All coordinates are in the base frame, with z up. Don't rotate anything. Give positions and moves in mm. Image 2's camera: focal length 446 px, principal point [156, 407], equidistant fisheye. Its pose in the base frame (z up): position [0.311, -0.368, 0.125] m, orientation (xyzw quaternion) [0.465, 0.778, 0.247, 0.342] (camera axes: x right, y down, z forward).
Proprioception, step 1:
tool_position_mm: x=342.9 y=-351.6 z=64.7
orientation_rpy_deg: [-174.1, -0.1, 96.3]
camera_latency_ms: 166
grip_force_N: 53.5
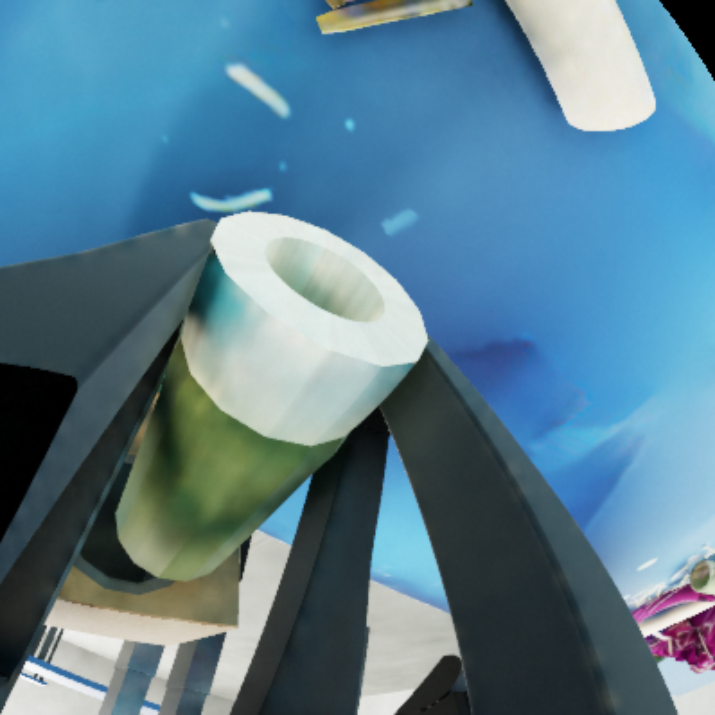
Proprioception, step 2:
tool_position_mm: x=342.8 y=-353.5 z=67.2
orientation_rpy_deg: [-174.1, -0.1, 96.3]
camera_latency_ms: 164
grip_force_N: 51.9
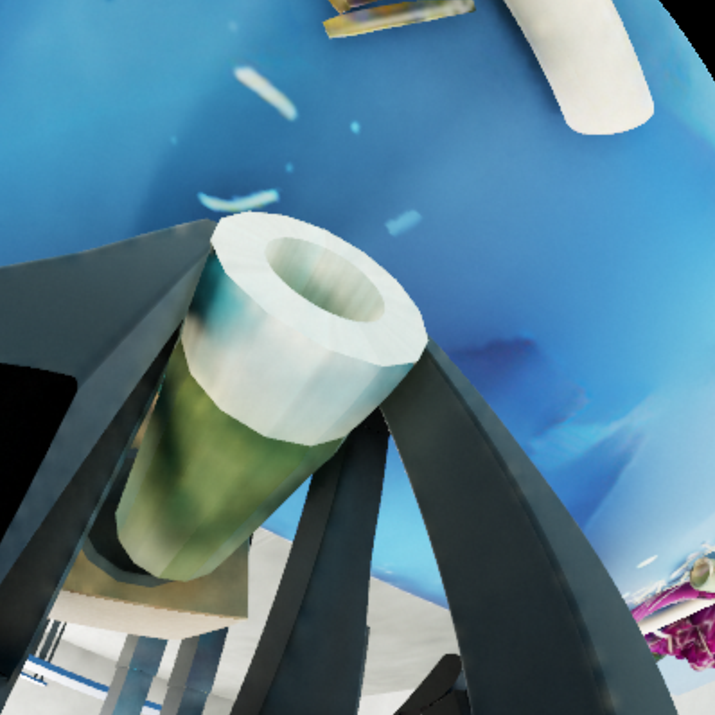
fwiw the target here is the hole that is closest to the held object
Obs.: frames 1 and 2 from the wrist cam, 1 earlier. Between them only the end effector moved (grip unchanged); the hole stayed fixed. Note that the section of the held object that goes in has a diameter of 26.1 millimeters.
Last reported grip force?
51.9 N
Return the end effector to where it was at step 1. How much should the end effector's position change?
x=0.1 y=1.9 z=-2.5
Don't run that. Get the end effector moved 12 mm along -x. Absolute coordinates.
x=330.8 y=-353.5 z=67.2
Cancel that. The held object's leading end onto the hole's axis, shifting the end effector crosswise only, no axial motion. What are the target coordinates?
x=342.7 y=-360.6 z=67.2
